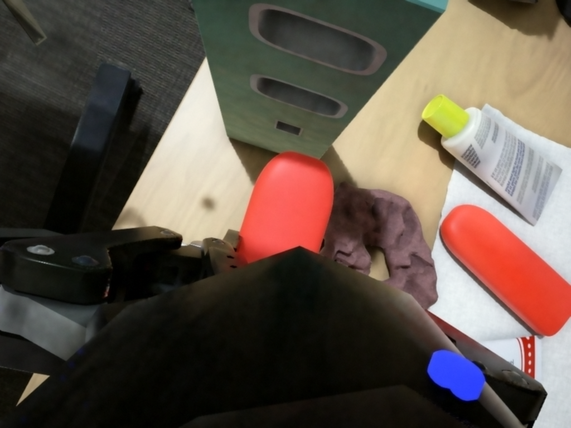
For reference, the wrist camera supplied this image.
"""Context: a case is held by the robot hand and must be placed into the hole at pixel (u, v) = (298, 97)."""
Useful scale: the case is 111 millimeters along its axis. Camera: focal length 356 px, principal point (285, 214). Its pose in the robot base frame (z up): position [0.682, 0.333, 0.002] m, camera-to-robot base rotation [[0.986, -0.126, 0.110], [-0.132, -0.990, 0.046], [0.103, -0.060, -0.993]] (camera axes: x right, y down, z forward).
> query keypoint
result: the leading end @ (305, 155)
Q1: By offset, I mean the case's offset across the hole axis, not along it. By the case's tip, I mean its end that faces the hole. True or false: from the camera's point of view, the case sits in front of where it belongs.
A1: False
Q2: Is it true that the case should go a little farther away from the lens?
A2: No
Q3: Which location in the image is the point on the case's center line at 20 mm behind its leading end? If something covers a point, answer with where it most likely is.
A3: (293, 195)
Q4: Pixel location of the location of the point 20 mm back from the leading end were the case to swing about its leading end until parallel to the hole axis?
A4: (293, 195)
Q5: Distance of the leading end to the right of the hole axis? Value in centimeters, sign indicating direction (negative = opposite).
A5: 1.11
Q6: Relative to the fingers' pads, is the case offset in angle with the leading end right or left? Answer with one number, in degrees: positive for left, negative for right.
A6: 0
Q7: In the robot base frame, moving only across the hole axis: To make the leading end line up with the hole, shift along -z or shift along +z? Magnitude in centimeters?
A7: +z, 1.29 cm
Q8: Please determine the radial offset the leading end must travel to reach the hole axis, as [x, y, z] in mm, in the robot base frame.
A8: [-10.8, 4.9, 12.9]
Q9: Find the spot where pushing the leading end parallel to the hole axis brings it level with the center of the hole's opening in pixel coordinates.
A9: (317, 115)
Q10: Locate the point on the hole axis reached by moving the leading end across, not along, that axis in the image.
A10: (285, 140)
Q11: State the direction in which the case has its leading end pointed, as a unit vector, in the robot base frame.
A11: [0.39, 0.89, 0.23]
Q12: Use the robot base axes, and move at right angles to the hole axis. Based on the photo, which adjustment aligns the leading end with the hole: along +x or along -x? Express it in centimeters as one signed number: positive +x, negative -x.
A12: -1.08
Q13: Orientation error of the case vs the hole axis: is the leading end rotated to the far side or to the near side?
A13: Near side
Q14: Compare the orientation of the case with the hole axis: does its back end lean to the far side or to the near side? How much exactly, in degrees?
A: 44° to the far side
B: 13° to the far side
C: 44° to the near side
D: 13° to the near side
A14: B
